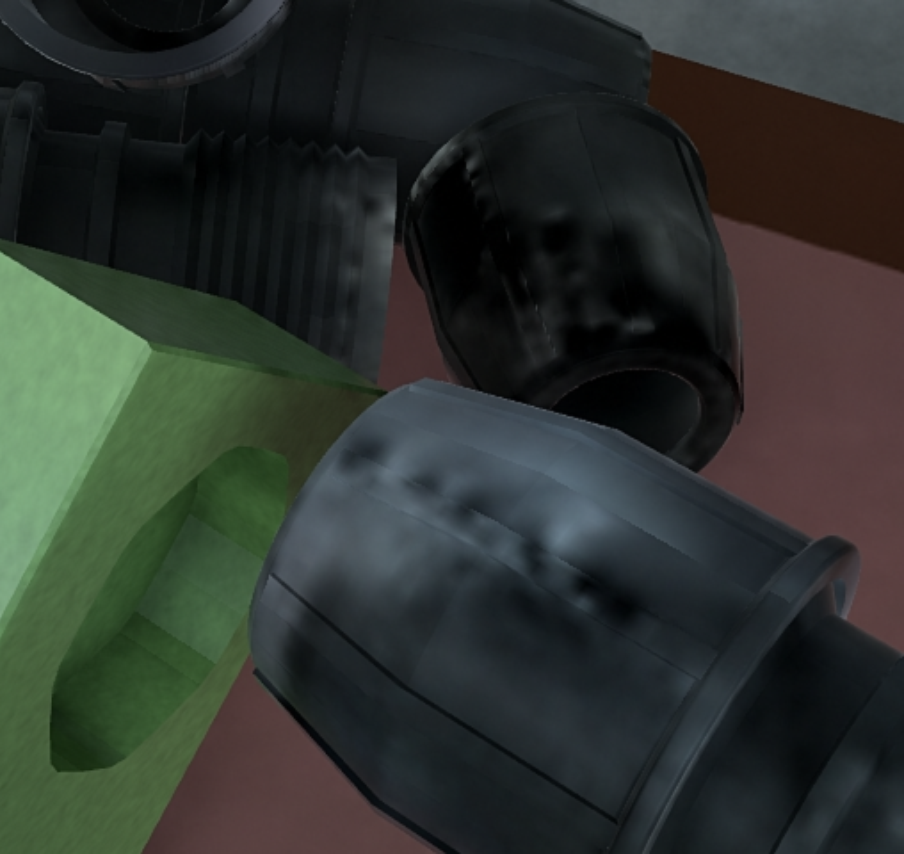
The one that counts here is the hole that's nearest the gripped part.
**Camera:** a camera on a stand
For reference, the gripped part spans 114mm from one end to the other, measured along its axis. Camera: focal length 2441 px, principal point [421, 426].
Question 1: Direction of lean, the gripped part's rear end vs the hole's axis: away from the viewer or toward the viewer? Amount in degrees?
0 degrees
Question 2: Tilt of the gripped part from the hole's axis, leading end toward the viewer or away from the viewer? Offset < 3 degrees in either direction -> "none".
none
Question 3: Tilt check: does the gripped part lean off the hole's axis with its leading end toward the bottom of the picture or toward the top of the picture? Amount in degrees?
1 degree down
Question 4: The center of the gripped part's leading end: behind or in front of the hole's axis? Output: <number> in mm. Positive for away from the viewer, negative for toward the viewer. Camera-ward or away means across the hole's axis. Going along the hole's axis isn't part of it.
-19
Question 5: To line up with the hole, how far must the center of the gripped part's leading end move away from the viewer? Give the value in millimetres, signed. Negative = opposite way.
19
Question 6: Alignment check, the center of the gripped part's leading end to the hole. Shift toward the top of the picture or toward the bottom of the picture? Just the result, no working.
Down
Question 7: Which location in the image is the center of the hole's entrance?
[173, 611]
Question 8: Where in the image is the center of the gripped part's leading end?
[343, 523]
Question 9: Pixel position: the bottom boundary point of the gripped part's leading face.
[252, 670]
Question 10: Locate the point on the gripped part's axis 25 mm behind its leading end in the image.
[551, 649]
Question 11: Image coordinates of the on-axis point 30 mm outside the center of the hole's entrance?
[395, 755]
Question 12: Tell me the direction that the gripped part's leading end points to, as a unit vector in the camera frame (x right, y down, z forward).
[-0.82, -0.48, 0.32]
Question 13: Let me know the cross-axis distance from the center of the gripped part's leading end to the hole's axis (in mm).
26
